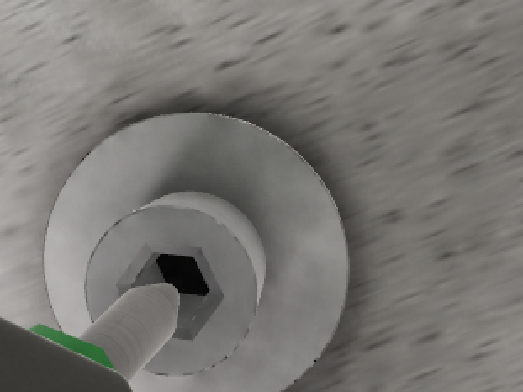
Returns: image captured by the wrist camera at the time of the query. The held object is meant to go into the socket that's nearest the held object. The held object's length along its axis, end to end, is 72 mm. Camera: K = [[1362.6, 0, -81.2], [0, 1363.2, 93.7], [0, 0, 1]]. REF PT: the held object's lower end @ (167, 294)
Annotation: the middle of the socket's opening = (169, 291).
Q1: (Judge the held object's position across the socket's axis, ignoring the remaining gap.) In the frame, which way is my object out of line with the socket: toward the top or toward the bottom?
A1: top
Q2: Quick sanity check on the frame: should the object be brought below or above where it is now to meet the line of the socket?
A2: Below
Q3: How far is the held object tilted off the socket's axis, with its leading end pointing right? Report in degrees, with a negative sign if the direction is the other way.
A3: +14
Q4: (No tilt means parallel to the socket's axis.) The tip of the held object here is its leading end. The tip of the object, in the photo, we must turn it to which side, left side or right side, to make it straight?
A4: left
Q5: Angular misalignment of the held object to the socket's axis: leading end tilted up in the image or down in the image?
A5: Up
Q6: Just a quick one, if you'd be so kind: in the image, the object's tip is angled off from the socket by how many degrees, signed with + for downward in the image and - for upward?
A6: -13°
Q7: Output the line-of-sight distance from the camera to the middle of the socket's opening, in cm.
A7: 18.0 cm
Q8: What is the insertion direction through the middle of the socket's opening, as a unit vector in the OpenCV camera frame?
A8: [0.27, 0.02, 0.96]
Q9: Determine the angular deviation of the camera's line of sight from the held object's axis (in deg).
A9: 29°
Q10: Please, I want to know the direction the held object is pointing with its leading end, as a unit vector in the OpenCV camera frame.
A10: [0.49, -0.22, 0.84]
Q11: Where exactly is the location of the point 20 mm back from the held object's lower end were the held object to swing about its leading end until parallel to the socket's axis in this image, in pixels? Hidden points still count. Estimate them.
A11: (148, 319)
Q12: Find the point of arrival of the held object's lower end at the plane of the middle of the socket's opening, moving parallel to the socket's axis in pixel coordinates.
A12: (179, 279)
